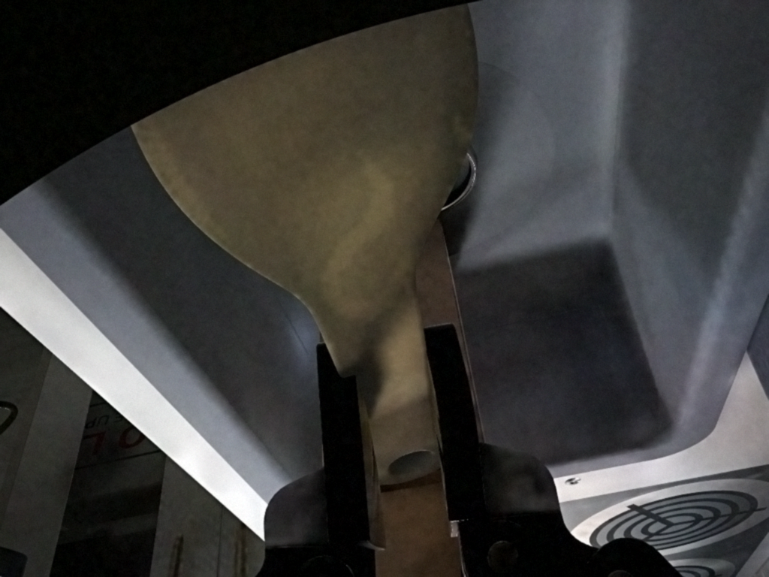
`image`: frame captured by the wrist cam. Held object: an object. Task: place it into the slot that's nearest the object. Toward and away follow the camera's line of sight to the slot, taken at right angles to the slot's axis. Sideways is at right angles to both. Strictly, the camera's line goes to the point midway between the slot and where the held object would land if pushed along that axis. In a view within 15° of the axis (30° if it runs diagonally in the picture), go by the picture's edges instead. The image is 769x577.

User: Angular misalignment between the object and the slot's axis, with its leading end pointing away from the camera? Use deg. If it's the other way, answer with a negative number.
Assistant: 6.5
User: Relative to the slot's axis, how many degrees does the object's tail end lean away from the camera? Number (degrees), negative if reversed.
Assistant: -6.5
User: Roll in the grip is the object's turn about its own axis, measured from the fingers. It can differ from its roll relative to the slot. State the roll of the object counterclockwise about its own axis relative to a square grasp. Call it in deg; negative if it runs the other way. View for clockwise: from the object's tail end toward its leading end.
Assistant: 9.9
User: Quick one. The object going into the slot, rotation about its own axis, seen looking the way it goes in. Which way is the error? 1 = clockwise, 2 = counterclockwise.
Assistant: 2
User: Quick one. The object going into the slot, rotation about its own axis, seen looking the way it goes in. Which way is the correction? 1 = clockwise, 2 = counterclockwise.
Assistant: 1
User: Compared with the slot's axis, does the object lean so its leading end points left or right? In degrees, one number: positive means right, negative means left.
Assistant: -3.2
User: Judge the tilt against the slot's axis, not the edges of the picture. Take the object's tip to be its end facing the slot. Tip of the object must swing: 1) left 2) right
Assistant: 2
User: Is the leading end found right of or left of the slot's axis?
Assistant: Right
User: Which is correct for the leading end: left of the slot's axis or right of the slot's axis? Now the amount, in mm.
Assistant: Right, 3.5 mm
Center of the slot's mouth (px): (401, 470)
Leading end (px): (411, 463)
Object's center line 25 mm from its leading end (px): (402, 430)
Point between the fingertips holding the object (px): (386, 352)
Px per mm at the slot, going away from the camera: 3.2
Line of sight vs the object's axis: 19.5°
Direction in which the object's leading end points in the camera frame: [0.12, 0.56, 0.82]
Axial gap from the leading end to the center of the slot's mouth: 4.0 mm
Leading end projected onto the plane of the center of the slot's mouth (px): (414, 468)
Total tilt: 7.2°
